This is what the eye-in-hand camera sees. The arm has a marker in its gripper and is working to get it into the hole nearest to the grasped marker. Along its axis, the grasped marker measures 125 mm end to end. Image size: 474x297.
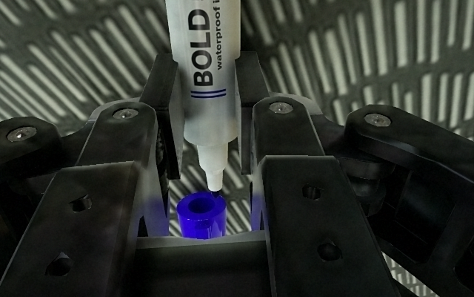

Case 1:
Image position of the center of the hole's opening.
[201, 205]
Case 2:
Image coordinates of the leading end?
[215, 198]
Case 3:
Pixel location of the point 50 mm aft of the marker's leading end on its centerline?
[209, 107]
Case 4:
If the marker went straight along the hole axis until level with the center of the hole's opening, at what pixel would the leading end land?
[216, 205]
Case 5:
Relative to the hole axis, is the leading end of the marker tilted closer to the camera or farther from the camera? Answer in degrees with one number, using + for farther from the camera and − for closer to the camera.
0.2
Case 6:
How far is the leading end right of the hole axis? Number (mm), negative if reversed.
7
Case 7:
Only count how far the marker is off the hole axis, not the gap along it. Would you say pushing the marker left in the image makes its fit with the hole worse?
No
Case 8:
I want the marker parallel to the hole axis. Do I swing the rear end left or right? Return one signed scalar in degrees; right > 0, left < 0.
0.4
